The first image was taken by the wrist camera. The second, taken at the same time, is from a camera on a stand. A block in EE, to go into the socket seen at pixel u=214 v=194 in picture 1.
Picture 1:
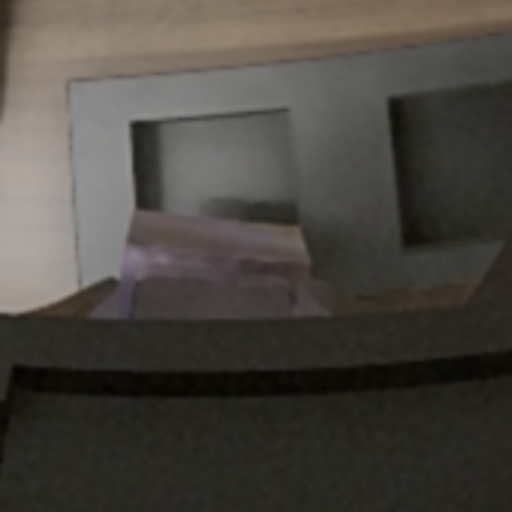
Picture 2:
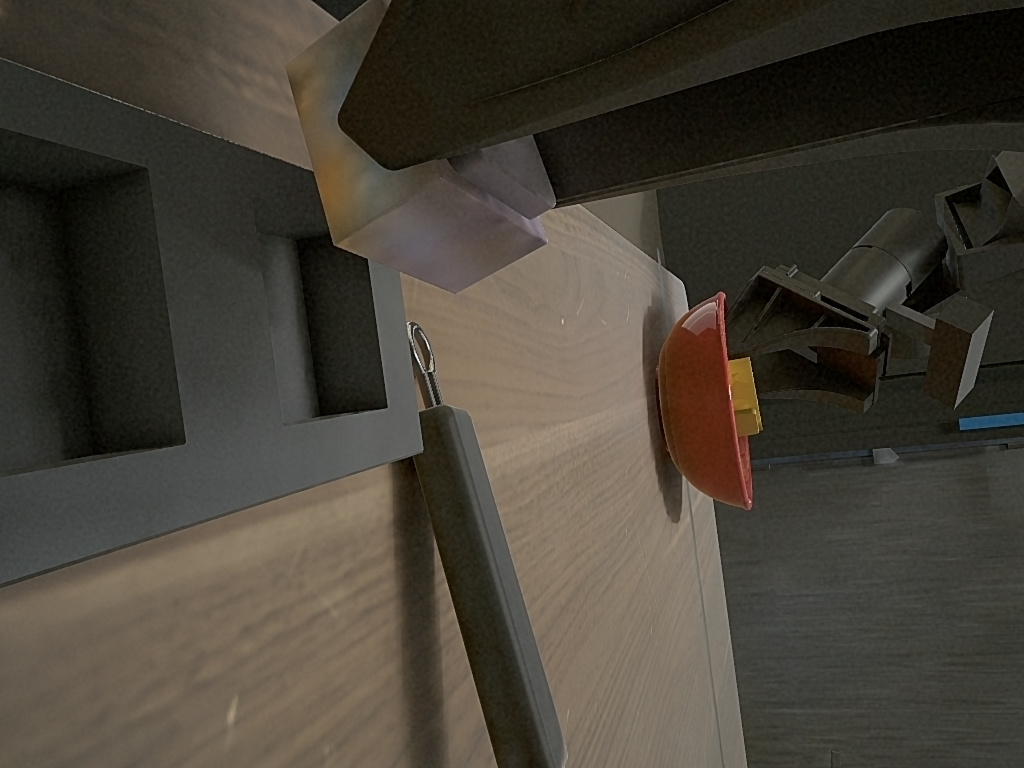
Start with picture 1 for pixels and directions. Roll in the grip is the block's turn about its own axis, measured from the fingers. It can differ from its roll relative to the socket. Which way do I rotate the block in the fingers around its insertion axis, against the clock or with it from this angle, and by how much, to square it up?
Against the clock, 7°
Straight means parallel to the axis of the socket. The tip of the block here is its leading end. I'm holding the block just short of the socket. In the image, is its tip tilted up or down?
Up
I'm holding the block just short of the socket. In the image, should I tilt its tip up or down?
Down
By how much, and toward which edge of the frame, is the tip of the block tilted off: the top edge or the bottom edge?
16° toward the top edge
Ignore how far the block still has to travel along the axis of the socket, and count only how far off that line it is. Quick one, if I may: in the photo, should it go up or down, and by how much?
Up, 19.3 mm
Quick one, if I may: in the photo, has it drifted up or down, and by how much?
Down, 19.3 mm
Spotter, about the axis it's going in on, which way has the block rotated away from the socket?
Clockwise
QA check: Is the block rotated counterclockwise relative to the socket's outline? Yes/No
No
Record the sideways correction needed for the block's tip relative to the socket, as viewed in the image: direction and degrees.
Right, 7°
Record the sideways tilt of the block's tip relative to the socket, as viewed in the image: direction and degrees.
Left, 7°
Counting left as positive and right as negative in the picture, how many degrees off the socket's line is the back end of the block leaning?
-7°
